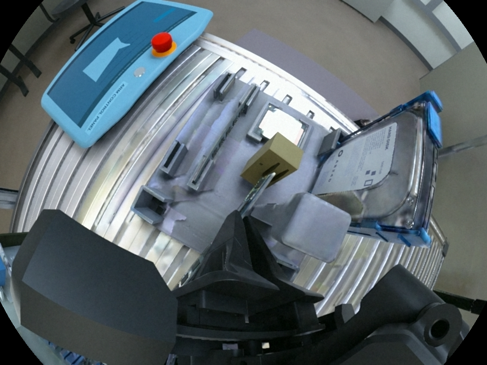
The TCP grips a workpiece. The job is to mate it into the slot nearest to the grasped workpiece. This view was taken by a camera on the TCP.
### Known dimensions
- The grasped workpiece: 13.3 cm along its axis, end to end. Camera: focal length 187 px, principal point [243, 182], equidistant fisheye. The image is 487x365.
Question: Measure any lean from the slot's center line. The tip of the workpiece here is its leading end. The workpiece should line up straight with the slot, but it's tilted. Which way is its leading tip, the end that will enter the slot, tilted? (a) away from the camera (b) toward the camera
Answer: b

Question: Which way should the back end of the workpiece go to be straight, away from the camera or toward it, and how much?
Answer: Toward the camera, 9 degrees.

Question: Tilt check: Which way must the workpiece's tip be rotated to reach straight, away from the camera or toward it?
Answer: The tip must be rotated 9° away from the camera.

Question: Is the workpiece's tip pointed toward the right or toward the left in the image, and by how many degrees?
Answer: Toward the right, 12°

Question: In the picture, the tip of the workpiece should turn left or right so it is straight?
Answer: left
